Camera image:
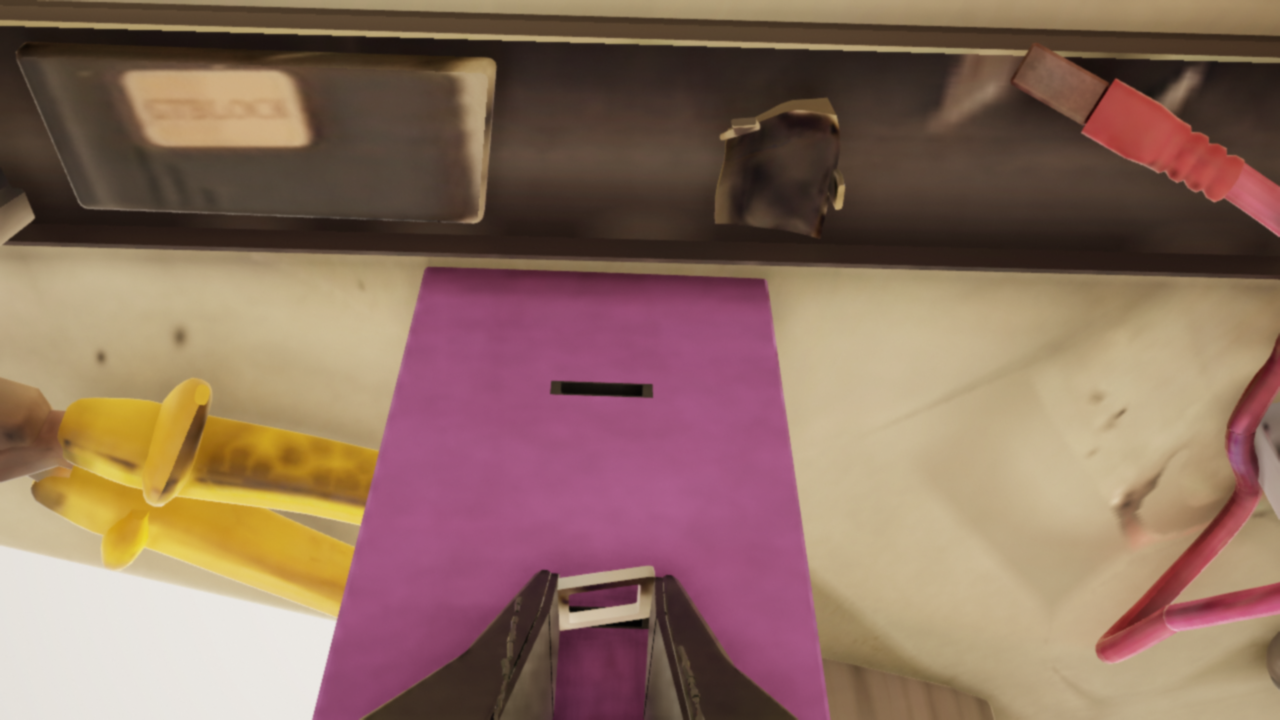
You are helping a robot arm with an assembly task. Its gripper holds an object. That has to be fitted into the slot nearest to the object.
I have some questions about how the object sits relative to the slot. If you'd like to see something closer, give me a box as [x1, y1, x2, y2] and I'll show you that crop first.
[500, 470, 720, 690]
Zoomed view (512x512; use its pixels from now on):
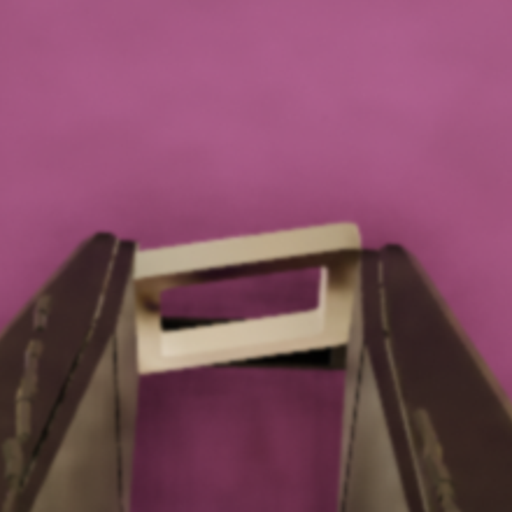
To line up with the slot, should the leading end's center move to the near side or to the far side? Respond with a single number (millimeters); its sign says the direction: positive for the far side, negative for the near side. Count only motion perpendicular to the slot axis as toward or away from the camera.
6
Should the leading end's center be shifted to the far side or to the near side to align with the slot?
Far side
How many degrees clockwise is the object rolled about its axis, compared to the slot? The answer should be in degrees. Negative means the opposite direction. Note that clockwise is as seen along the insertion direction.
-10.6
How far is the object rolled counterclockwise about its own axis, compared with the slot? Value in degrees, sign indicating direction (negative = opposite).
10.6
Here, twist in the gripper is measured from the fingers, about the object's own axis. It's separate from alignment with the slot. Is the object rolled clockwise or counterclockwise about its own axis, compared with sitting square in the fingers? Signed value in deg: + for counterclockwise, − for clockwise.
12.6
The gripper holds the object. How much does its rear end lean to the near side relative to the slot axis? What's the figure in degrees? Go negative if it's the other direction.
11.8
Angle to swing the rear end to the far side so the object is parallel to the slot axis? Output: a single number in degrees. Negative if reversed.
11.8
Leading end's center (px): [240, 346]
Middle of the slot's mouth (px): [215, 342]
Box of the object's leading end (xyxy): [126, 318, 353, 375]
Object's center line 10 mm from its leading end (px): [243, 275]
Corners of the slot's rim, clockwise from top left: [100, 319], [332, 326], [333, 365], [96, 358]
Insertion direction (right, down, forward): [-0.05, 0.75, 0.66]
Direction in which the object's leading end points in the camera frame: [-0.05, 0.60, 0.80]
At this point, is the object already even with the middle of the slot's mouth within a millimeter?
No
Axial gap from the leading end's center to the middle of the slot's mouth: 7 mm
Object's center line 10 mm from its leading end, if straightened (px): [244, 244]
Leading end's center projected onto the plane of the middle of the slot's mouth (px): [237, 417]
